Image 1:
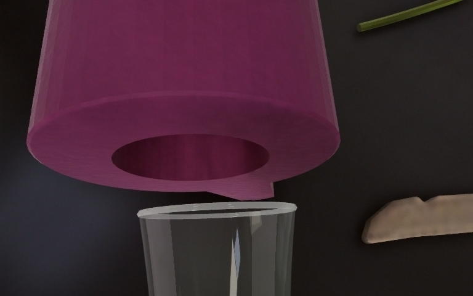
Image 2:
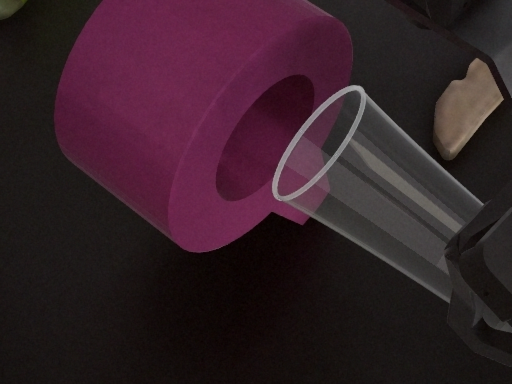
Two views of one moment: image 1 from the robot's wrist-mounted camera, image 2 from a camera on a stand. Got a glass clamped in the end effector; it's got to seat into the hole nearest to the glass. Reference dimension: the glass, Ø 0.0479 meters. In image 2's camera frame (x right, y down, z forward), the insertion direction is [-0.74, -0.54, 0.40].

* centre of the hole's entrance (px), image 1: [193, 162]
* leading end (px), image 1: [218, 209]
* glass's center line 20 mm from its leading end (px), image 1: [220, 278]
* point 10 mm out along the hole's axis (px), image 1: [193, 191]
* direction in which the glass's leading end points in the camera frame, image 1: [-0.05, -0.97, 0.24]
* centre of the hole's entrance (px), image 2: [266, 139]
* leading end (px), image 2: [318, 142]
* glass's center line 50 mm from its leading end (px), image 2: [433, 230]
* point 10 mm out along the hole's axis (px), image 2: [288, 154]
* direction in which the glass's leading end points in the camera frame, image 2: [-0.74, -0.59, 0.33]
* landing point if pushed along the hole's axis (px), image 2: [281, 117]
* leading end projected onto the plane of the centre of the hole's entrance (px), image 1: [216, 157]
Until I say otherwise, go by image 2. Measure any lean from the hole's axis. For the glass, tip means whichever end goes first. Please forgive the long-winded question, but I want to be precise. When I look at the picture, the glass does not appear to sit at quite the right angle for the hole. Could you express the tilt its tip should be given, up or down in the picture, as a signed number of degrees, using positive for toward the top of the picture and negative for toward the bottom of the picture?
-3°
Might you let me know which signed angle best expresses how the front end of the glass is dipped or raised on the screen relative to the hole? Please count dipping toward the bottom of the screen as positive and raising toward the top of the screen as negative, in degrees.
-3°
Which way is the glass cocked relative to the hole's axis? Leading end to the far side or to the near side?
near side
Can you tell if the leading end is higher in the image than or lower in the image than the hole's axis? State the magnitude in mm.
higher, 9 mm
